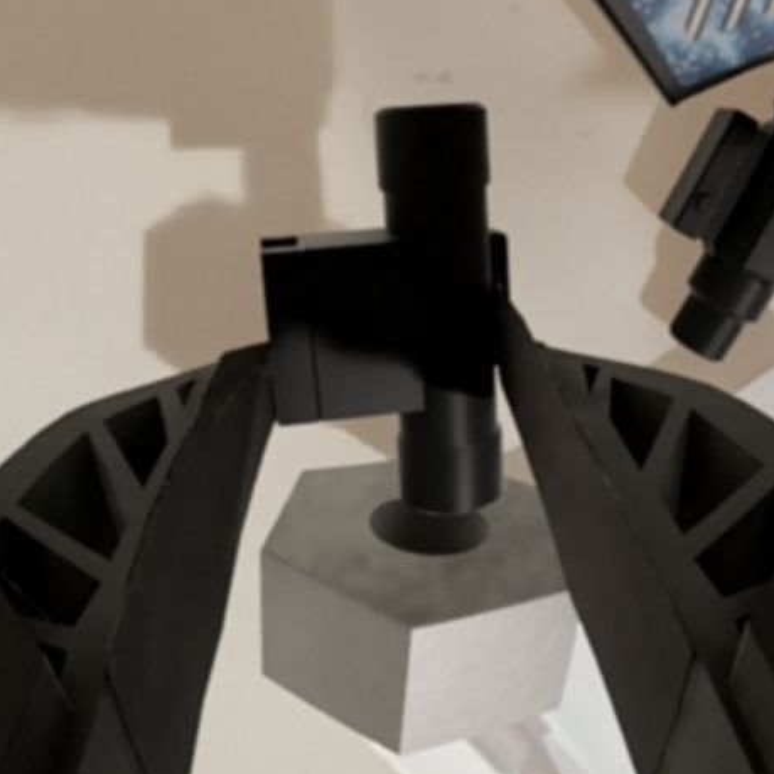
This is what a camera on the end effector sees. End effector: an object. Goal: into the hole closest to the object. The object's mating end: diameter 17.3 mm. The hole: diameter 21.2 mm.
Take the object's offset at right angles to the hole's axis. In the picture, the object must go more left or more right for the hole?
More left
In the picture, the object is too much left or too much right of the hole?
Too much right
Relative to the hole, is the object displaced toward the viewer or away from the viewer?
Toward the viewer
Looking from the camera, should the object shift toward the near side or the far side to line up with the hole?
Far side
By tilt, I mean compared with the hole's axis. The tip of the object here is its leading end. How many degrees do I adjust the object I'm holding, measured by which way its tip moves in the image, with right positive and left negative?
-8°
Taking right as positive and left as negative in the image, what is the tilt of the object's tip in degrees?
8°
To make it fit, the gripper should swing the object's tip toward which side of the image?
Left
